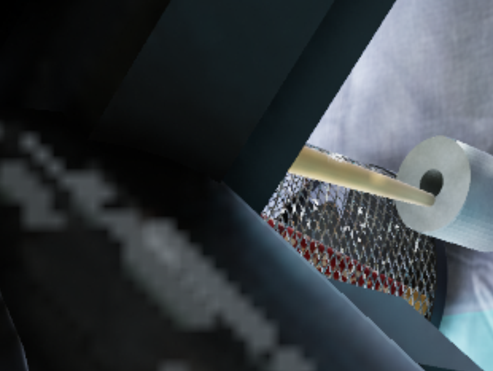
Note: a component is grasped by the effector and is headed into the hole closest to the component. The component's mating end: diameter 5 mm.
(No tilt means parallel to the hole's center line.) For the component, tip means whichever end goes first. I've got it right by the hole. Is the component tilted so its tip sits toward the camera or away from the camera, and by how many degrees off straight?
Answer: Tip away from the camera, 16°
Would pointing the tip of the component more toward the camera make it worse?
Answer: No
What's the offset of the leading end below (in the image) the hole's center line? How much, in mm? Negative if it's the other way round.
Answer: 4.5
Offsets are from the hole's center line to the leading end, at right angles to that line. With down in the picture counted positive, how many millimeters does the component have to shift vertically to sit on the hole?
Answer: -4.5 mm
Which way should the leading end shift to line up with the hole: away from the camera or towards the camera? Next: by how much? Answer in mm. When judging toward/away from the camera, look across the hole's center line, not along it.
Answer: Away, 6.2 mm
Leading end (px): (430, 200)
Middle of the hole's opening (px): (431, 183)
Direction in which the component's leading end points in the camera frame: [0.43, 0.13, 0.89]
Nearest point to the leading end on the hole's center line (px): (420, 179)
